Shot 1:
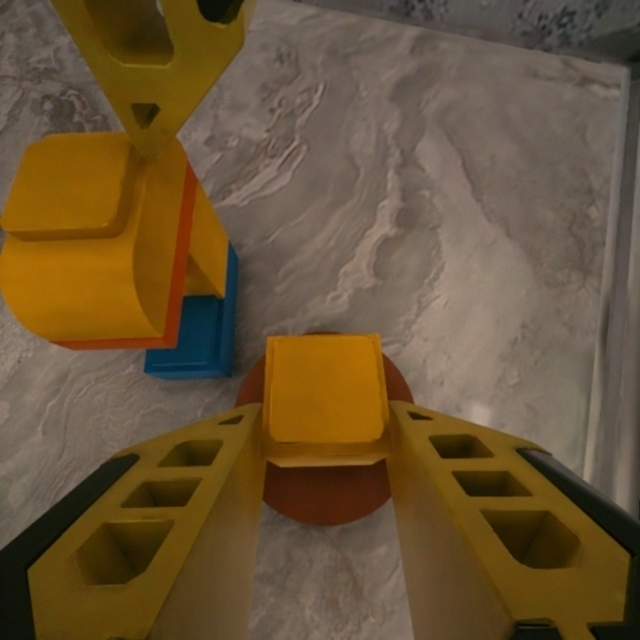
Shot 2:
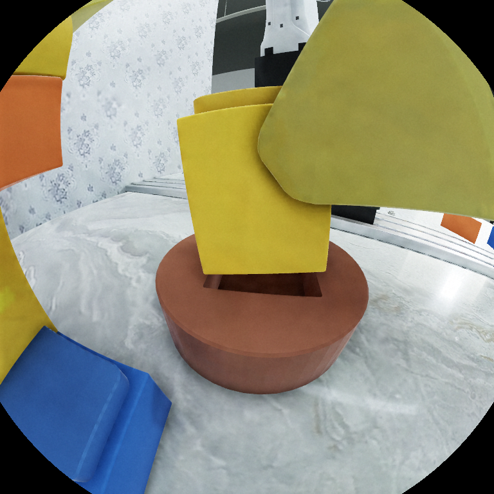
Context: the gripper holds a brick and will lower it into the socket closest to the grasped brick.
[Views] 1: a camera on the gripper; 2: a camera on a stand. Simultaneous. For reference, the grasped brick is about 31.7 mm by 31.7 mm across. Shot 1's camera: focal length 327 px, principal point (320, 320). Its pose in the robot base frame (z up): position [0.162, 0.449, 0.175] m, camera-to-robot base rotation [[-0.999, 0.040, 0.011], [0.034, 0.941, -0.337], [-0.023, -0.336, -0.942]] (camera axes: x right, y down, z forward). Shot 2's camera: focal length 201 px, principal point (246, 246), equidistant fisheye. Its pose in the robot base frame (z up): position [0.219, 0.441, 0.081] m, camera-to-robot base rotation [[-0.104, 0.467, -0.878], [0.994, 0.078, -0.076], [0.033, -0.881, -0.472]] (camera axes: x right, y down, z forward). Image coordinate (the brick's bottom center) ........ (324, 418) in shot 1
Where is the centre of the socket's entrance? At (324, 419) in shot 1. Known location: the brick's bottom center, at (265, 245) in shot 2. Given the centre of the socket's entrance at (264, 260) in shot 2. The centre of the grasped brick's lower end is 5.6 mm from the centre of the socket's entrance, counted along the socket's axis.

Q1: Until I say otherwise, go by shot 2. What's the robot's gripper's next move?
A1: Tilt the brick's rear end 7° right, pivoting on its bottom. Then guide it straight in.
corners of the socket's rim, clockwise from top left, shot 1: (281, 377), (364, 374), (371, 464), (281, 468)
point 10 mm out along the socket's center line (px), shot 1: (324, 417)
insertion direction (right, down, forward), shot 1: [0.02, 0.34, 0.94]
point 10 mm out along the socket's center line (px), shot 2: (267, 233)
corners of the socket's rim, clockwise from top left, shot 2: (225, 236), (305, 242), (322, 297), (202, 287)
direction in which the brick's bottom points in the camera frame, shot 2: [0.09, 0.89, 0.44]
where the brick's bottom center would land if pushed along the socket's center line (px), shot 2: (264, 260)
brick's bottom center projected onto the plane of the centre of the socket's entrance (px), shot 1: (324, 418)
